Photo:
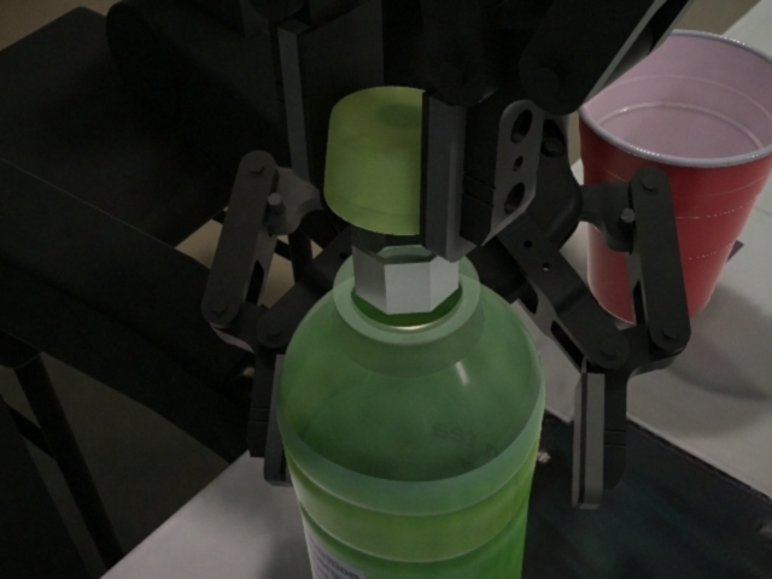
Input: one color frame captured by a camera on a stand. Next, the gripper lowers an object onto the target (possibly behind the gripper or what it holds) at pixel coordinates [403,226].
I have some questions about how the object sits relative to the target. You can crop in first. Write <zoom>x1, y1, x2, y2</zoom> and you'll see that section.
<zoom>320, 80, 560, 320</zoom>
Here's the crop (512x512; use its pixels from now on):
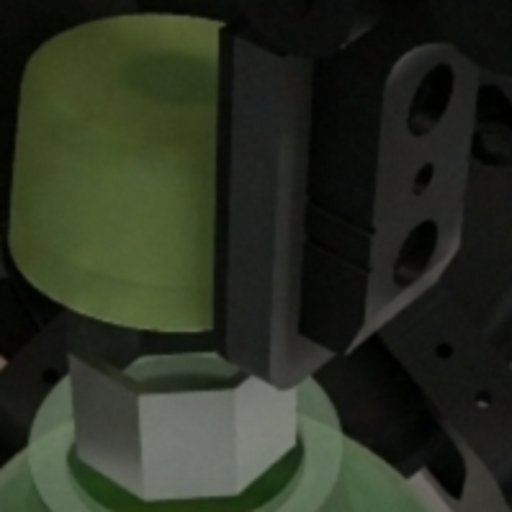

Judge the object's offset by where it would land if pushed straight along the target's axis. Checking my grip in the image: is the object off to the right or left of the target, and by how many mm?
Left, 1.6 mm

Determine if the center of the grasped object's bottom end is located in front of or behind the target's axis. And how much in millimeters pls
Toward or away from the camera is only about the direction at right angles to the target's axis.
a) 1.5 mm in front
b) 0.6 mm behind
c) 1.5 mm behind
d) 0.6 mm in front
c

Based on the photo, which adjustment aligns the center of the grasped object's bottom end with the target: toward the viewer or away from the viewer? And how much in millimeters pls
Toward, 1.5 mm

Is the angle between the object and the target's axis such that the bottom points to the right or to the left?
Left

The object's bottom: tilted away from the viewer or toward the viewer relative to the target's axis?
Toward

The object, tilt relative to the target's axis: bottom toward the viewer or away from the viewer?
Toward

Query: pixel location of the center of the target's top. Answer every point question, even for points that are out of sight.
(179, 313)

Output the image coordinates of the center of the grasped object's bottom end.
(159, 246)

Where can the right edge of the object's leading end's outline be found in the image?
(309, 256)

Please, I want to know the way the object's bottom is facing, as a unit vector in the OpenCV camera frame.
[-0.09, 0.80, 0.60]

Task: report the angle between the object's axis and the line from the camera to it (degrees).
58 degrees

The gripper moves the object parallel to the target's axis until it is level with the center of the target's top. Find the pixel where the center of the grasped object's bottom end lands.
(162, 303)

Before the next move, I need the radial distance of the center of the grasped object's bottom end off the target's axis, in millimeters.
2.2 mm
